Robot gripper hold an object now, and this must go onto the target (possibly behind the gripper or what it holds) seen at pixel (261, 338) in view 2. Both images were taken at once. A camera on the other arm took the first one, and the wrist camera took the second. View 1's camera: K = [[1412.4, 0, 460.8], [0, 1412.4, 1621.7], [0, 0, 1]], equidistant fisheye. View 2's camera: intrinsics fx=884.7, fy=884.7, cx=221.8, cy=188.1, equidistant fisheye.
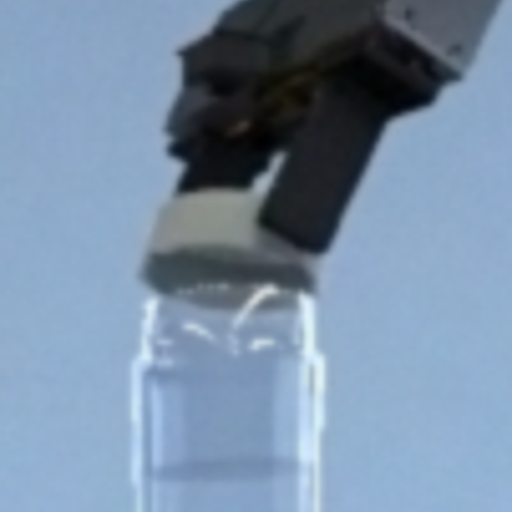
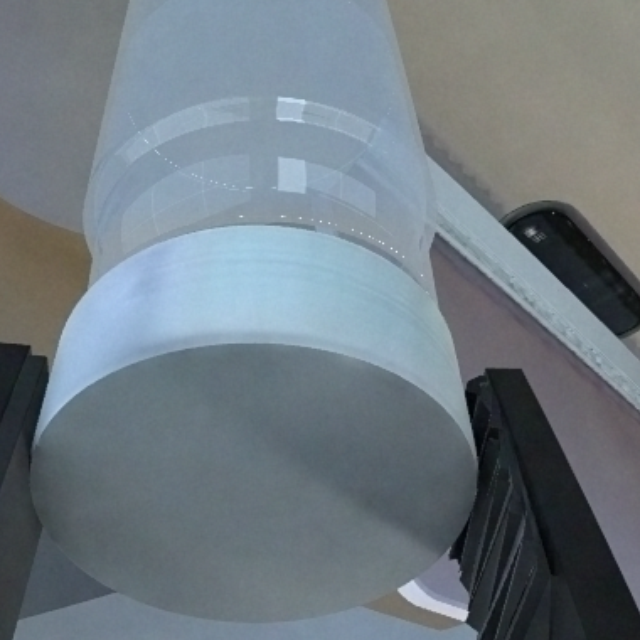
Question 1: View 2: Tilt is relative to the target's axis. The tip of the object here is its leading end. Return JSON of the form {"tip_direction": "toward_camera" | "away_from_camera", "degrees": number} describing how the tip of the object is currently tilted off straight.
{"tip_direction": "away_from_camera", "degrees": 14}
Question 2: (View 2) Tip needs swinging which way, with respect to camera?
Toward the camera.
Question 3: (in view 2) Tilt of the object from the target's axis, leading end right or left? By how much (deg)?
1° right
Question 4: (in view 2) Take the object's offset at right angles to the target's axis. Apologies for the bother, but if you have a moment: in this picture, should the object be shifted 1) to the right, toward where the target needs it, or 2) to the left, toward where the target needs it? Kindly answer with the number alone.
1
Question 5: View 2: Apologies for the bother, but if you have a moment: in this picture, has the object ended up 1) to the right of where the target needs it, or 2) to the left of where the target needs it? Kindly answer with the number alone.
2
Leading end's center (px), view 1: (229, 280)
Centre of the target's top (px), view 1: (229, 305)
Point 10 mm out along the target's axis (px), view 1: (229, 283)
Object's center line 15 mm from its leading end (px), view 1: (236, 250)
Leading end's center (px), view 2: (256, 390)
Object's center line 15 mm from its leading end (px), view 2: (255, 455)
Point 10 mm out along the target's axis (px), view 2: (262, 384)
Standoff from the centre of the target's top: 11.5 mm
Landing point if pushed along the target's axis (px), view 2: (255, 336)
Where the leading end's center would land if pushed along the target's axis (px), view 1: (228, 306)
